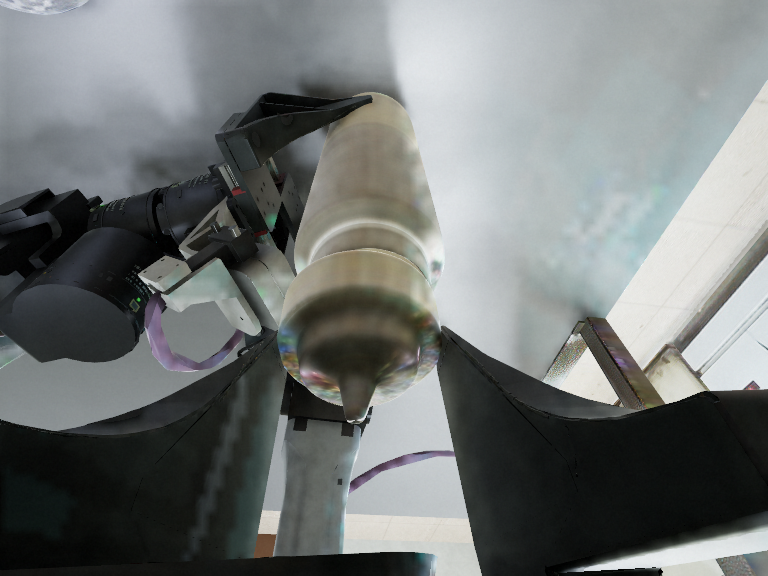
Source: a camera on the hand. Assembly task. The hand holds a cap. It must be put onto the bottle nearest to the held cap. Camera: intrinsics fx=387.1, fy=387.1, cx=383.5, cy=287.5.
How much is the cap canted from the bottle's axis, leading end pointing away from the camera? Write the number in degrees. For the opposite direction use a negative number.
0

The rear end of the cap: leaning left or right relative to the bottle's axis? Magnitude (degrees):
right, 1°

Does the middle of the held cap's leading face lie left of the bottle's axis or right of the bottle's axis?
left

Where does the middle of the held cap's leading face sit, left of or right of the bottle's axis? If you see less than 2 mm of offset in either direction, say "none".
left

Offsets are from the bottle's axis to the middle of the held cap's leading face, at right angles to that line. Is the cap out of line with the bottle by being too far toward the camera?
Yes

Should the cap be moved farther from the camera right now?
Yes
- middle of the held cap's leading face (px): (360, 312)
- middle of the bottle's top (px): (369, 299)
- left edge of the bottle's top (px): (305, 298)
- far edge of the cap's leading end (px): (359, 361)
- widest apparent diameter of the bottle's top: 126 px
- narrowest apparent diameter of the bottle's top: 97 px
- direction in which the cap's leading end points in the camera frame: [-0.04, -0.63, 0.78]
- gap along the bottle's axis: 11 mm
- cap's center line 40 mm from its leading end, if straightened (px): (357, 398)
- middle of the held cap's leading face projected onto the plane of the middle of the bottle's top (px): (361, 294)
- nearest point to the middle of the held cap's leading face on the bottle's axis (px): (369, 317)
